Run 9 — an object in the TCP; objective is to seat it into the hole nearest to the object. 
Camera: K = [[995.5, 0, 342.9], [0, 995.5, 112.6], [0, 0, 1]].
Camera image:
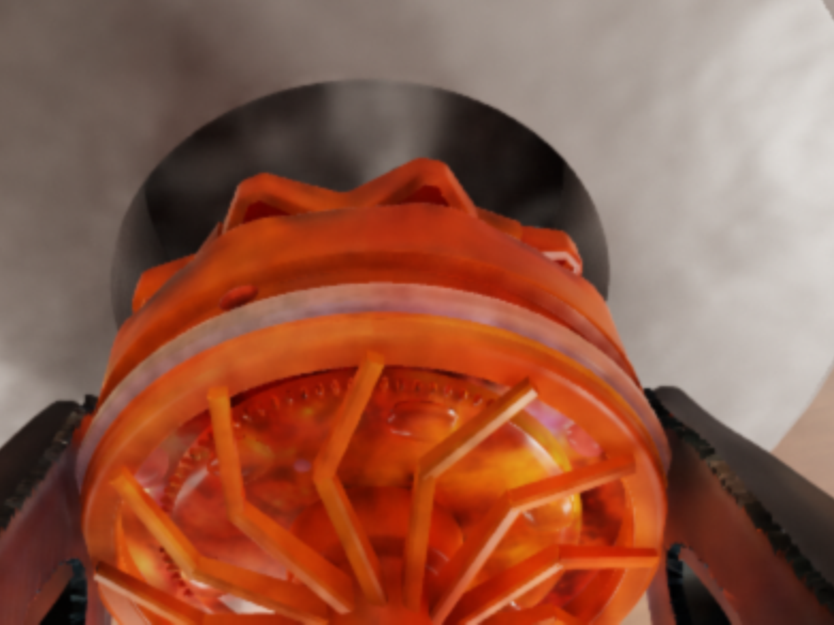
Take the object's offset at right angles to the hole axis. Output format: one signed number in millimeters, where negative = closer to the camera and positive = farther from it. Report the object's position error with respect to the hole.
3.8

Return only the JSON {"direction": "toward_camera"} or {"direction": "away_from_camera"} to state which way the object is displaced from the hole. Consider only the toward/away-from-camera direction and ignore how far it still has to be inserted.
{"direction": "away_from_camera"}

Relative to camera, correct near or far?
Near
